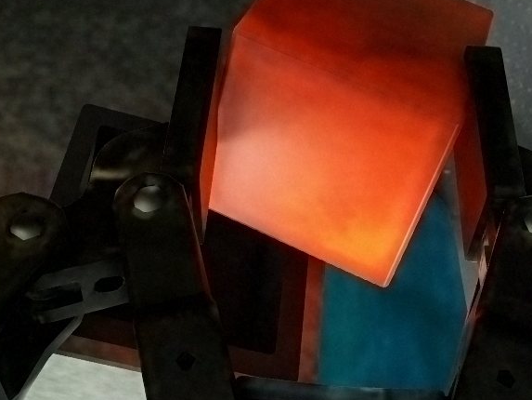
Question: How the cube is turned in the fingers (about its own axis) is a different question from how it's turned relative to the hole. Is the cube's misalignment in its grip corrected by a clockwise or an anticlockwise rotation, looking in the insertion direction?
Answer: Anticlockwise

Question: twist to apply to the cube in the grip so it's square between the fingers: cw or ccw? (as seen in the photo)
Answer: ccw

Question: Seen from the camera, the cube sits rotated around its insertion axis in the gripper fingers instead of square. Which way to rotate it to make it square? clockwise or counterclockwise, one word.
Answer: counterclockwise

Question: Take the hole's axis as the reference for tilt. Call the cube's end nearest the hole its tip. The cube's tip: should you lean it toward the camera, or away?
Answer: away

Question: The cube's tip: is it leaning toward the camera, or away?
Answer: toward

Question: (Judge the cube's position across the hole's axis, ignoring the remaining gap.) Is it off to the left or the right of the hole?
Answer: right

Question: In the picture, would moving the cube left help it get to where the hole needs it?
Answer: Yes

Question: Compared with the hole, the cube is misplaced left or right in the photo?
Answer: Right

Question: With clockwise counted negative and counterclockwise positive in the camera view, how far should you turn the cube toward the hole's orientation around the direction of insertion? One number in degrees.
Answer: +16°

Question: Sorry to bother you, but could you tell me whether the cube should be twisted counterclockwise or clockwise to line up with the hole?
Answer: Counterclockwise

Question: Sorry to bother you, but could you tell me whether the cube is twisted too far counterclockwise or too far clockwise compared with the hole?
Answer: Clockwise

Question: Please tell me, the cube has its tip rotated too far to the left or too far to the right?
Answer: Too far to the right.

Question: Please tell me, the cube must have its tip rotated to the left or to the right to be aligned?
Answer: To the left.

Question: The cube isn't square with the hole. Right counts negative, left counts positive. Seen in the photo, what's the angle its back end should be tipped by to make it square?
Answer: -4°

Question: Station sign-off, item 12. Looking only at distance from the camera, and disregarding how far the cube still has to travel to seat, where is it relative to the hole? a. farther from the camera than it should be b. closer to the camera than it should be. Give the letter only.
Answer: a
